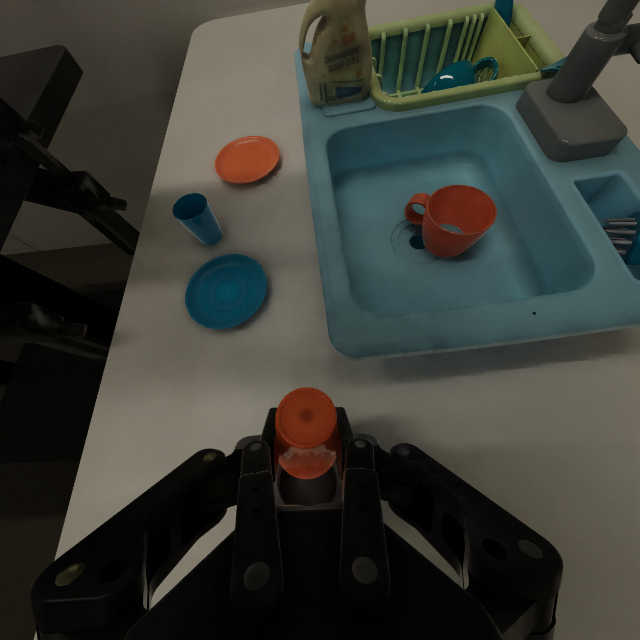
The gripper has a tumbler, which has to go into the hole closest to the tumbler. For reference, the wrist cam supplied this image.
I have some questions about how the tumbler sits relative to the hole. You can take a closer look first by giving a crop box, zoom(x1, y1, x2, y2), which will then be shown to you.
zoom(220, 340, 430, 550)
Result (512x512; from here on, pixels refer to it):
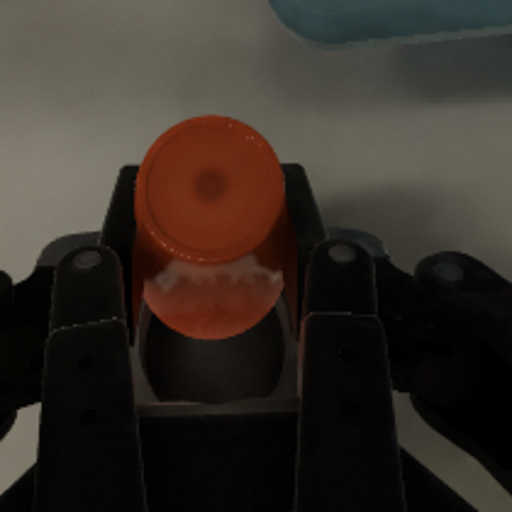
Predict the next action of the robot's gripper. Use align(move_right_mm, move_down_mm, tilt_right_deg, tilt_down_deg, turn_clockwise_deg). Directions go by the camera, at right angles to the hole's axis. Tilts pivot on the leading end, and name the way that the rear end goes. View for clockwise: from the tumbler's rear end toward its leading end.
align(0.9, 15.4, 0, -2, 0)
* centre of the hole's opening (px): (214, 332)
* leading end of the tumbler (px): (212, 251)
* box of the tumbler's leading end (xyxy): [135, 174, 289, 339]
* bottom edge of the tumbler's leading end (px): (209, 340)
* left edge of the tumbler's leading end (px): (135, 250)
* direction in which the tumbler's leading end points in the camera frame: [-0.03, 0.63, 0.78]
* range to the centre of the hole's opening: 20.7 cm
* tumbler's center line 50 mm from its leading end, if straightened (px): (210, 180)
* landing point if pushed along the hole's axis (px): (213, 272)
